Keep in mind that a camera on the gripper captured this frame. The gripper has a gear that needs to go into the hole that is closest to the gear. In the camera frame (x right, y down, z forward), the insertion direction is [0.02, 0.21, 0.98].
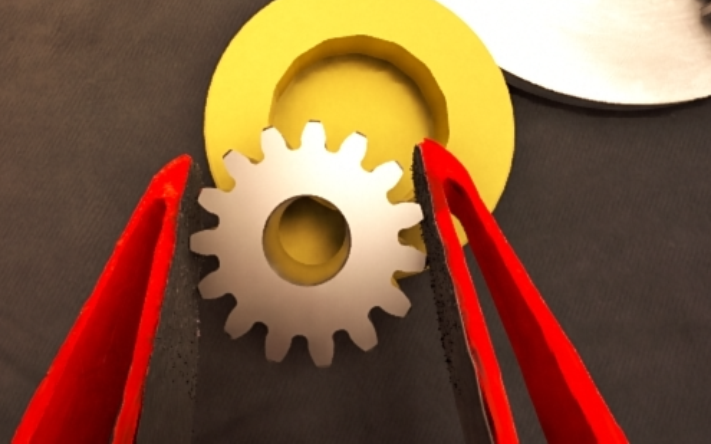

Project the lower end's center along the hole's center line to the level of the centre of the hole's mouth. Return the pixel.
[312, 229]

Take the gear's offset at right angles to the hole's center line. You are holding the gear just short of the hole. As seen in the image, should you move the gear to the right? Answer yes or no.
Yes

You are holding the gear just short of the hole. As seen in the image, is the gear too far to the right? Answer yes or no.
No

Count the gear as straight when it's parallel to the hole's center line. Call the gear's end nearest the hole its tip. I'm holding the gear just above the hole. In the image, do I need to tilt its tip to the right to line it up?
No

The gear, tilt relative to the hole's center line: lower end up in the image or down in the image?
Up

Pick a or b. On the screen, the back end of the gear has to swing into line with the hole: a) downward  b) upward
b

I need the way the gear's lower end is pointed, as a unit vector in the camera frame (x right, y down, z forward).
[0.07, 0.17, 0.98]

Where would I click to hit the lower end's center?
[312, 229]

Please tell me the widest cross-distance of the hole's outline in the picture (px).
182

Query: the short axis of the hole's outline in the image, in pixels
176

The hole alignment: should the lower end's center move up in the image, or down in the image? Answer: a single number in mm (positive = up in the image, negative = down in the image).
+25.0

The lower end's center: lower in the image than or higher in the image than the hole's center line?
Lower

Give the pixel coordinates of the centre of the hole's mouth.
[358, 120]
